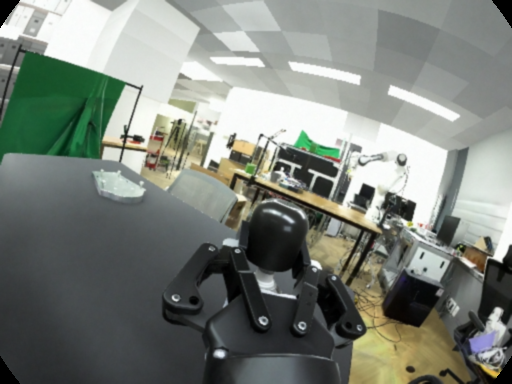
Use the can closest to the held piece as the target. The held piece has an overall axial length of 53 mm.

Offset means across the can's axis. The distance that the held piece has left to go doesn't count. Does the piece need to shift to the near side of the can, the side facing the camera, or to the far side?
near
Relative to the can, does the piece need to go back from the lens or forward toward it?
Forward toward the lens, 5.0 mm.
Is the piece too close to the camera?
No.
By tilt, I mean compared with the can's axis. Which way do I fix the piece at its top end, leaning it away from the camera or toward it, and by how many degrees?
Away from the camera, 3°
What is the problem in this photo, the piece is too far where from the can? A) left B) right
A
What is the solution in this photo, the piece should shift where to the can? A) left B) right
B
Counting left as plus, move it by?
-5.1 mm
